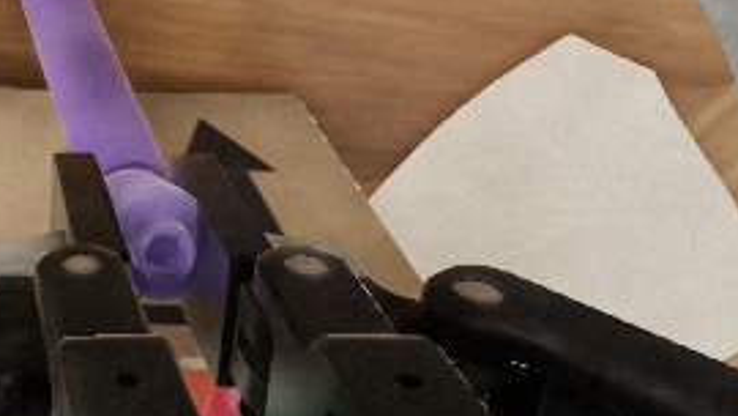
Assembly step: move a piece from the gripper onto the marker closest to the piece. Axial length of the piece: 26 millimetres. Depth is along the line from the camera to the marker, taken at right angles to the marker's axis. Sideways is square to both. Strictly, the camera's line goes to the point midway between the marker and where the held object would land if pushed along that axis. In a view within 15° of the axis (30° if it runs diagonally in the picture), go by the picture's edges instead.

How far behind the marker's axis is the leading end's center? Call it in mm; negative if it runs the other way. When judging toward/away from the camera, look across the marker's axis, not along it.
-9.5
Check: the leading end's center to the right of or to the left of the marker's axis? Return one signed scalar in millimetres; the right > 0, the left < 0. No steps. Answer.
-1.2
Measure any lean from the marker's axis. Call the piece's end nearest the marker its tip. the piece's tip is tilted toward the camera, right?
no
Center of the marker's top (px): (131, 194)
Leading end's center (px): (130, 212)
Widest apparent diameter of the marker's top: 83 px
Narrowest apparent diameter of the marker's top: 61 px
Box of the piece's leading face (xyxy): [84, 167, 176, 256]
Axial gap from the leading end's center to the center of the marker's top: 15.3 mm
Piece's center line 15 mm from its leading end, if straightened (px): (151, 272)
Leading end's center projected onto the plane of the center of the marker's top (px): (112, 159)
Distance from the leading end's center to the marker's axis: 9.6 mm
